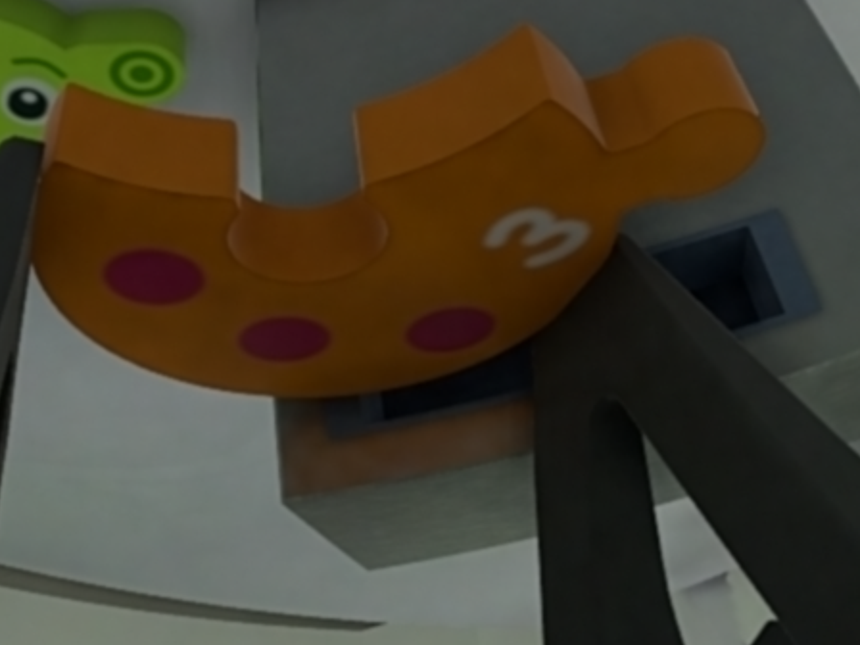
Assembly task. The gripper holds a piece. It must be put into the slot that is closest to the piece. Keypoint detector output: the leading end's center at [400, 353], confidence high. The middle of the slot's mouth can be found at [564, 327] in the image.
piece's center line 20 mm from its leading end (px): [341, 256]
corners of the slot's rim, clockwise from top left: [351, 330], [748, 225], [785, 313], [363, 425]
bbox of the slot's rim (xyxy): [351, 225, 785, 425]
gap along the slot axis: 2.2 mm
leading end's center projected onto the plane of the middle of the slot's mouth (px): [404, 361]
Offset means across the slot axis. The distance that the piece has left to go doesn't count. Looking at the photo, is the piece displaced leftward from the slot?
Yes
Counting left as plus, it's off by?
17.1 mm
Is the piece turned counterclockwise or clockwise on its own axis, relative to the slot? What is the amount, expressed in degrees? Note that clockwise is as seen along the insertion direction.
0°
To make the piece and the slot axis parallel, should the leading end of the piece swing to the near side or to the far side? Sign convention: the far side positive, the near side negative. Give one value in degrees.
+1
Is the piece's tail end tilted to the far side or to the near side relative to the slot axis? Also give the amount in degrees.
1° to the far side
